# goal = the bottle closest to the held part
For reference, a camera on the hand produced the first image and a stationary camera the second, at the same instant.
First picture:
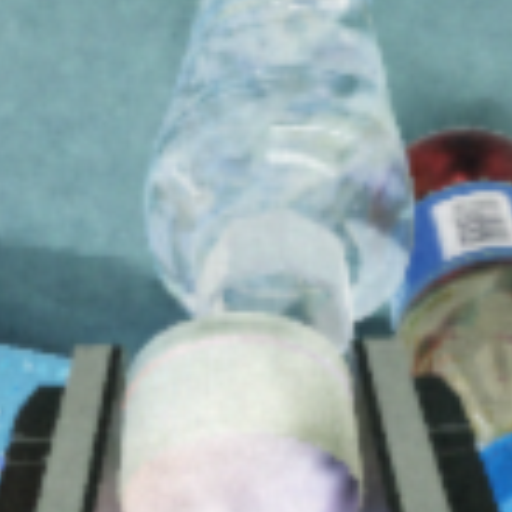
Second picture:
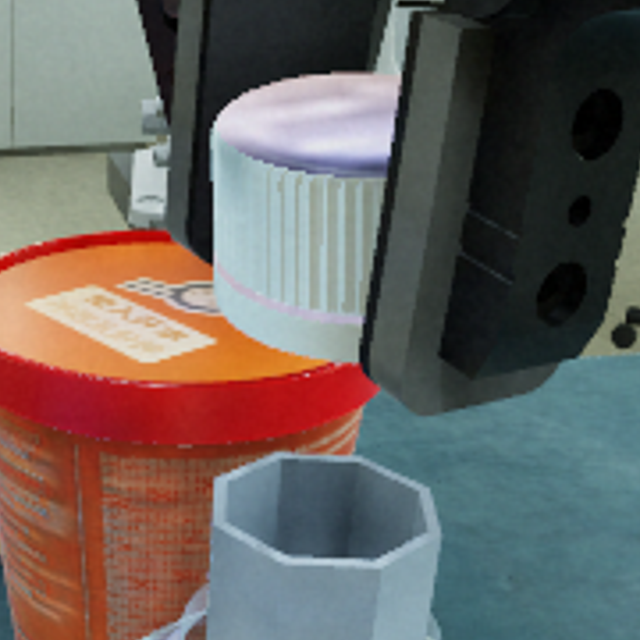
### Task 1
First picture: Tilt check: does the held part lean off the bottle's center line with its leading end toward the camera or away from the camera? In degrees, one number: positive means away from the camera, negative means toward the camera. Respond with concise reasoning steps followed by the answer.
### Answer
If it were straight, the held part would be seen about 41° from end-on
It's seen about 49° from end-on
Its tail end leans 49 - 41 = 8° away from the camera, so its leading end points toward the camera
Answer: -8

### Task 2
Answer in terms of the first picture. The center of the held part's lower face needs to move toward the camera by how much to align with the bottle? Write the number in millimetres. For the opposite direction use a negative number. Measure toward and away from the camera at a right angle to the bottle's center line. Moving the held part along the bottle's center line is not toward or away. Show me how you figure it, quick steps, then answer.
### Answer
The first picture: leading end at (238,391), bottle at (275,328)
The second picture: leading end at (362,289), bottle at (325,506)
Let g be the gap along the axis, d the offset away from the first picture's camera, and s the offset to the right in the first picture
s ≈ -5.2 mm
In the first picture it looks 9.2 mm out along the axis: 0.6 g + 0.8 d + 0.02 s = 9.2
In the second picture it looks 23.9 mm out along the axis: 0.87 g - 0.28 d - 0.4 s = 23.9
Solving: g = 23.2 mm, d = -5.8 mm
Answer: -5.8

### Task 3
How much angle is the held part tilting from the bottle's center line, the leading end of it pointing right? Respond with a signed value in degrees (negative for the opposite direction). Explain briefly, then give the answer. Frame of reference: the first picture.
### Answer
Leading end at (238,391)
20 mm back along its center line: (241,509)
If it were straight, that would be at (229,496)
The difference has a component of 12.5 px right
At about 7.86 px/mm, that's 12.5 / 7.86 = 1.6 mm
Its tail end leans asin(1.6 / 20) = 5° that way, so its leading end points left
Answer: -5
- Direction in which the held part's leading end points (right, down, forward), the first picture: [-0.02, -0.70, 0.71]
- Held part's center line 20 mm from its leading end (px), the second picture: (365,118)
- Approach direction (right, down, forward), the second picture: [-0.03, 0.88, 0.47]
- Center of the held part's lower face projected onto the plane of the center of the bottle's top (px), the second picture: (343,476)
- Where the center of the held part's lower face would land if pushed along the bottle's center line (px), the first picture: (245,298)
